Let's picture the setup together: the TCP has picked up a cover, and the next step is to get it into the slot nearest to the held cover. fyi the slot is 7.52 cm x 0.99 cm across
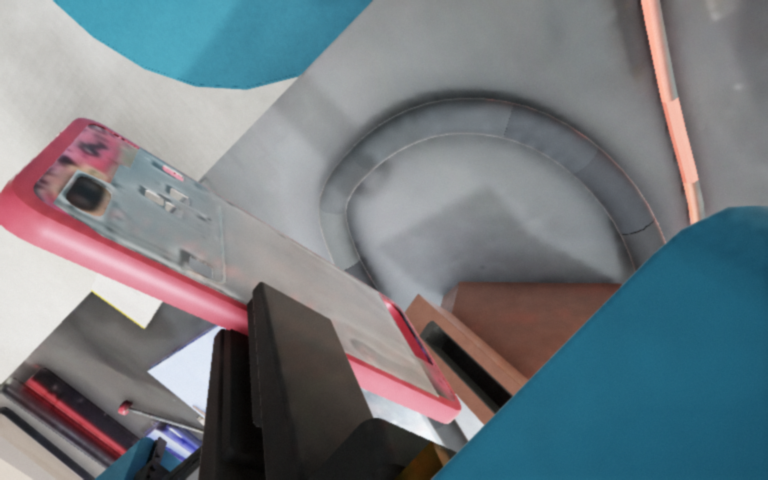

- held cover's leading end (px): (424, 357)
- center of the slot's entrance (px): (475, 377)
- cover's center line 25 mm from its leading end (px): (384, 335)
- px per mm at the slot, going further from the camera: 1.9
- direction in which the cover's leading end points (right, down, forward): [0.69, 0.49, 0.53]
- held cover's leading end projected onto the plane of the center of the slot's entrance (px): (459, 374)
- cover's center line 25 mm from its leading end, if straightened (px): (386, 339)
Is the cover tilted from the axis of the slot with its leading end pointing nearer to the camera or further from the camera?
nearer
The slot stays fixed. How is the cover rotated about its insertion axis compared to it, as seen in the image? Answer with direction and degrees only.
clockwise 8 degrees
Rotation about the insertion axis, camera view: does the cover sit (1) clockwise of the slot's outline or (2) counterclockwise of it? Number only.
1
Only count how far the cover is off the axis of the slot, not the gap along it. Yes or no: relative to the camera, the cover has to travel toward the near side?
Yes
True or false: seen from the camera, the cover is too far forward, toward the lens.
False
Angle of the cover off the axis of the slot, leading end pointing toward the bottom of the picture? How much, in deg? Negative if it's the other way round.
+2
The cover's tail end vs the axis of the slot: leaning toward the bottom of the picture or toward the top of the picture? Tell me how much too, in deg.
2° up
